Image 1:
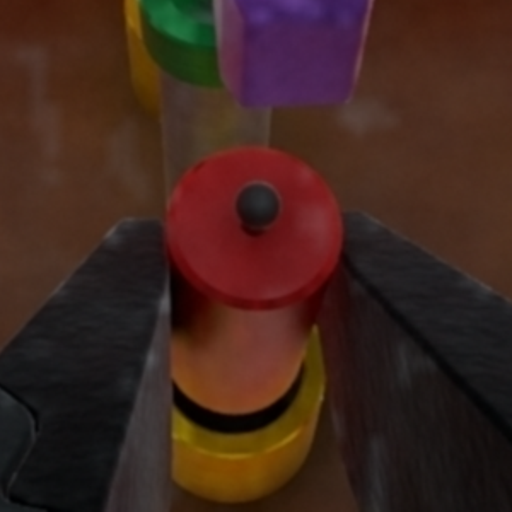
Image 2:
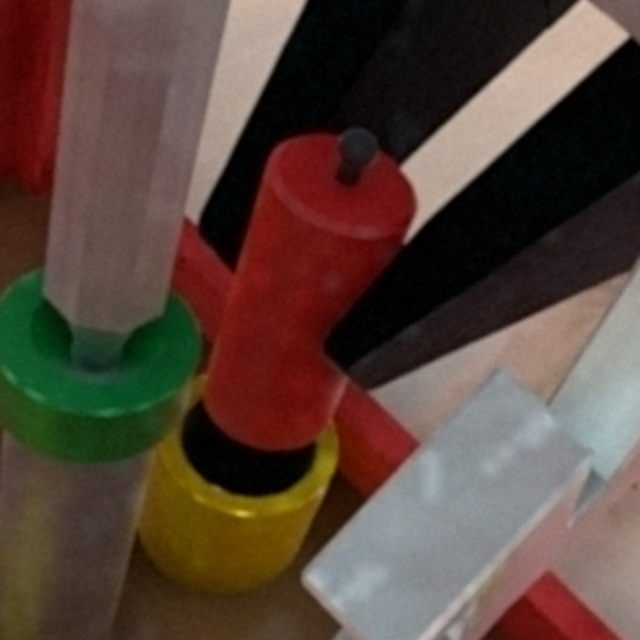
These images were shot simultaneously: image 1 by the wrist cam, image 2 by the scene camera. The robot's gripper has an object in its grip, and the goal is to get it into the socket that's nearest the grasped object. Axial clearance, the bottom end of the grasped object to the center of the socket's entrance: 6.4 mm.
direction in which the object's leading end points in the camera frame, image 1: [0.01, 0.53, 0.85]
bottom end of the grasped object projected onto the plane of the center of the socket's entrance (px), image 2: (255, 435)
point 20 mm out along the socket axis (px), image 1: (234, 286)
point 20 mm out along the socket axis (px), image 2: (290, 325)
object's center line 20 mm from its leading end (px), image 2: (313, 272)

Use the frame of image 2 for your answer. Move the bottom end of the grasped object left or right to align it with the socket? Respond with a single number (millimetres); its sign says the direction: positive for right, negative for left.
-0.4
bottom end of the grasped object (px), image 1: (232, 345)
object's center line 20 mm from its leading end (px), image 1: (244, 275)
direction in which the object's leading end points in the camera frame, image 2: [-0.38, 0.67, 0.63]

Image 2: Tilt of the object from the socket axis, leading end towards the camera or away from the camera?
towards

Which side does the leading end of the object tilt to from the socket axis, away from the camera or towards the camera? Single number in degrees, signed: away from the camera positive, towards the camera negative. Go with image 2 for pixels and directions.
-4
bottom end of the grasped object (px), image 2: (267, 402)
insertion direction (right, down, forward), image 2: [-0.37, 0.63, 0.68]

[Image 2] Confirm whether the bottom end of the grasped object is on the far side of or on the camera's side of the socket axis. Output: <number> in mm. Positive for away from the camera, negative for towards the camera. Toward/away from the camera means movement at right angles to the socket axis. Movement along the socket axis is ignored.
0.5
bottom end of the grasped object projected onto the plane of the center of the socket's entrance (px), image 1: (231, 366)
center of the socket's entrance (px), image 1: (231, 361)
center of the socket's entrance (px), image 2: (251, 437)
